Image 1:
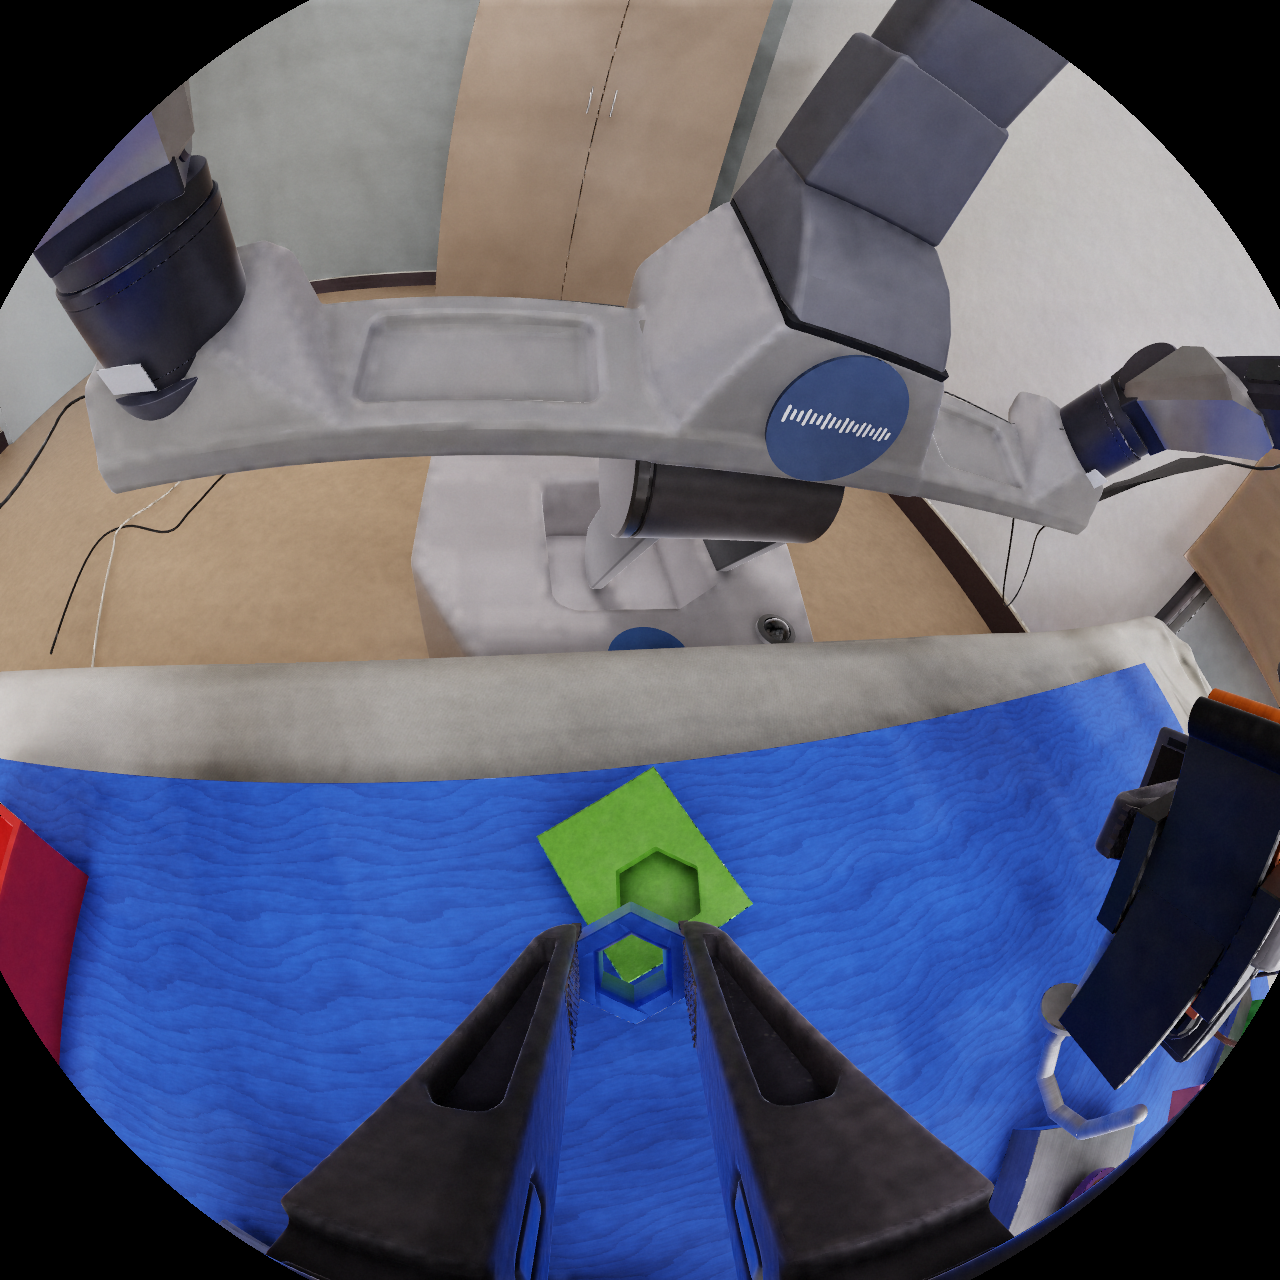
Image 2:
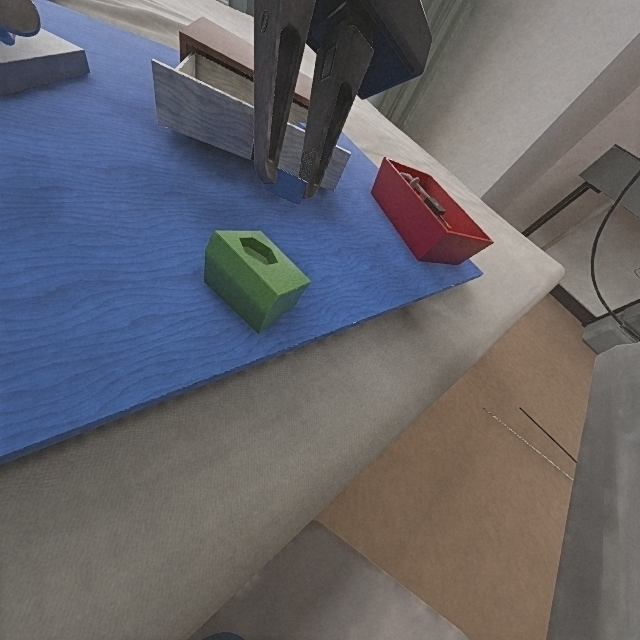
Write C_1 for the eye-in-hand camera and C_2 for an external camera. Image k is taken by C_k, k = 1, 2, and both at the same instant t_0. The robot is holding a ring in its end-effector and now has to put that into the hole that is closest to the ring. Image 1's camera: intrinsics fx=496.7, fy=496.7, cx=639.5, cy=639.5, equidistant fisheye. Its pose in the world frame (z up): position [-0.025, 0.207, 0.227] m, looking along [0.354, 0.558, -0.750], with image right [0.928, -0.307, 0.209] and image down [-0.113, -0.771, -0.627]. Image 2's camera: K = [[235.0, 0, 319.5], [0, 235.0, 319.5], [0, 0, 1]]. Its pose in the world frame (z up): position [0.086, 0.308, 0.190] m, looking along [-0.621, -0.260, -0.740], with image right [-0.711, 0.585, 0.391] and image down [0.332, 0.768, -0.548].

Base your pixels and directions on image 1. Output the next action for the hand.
Swing the ring's tail end 6 degrees left and 14 degrees up in the image, pivoting on its leading end. Move the ring 3 mm right and 16 mm up in the image. Then guide it straight in.
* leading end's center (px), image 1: (632, 953)
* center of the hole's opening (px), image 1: (657, 891)
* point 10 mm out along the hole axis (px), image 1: (655, 888)
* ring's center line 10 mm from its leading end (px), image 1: (633, 967)
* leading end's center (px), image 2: (281, 195)
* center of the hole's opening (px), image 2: (259, 250)
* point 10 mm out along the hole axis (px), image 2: (267, 236)
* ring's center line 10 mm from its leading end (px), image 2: (287, 176)
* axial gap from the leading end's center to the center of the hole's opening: 28 mm
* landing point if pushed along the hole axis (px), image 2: (257, 236)
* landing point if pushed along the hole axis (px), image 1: (645, 949)
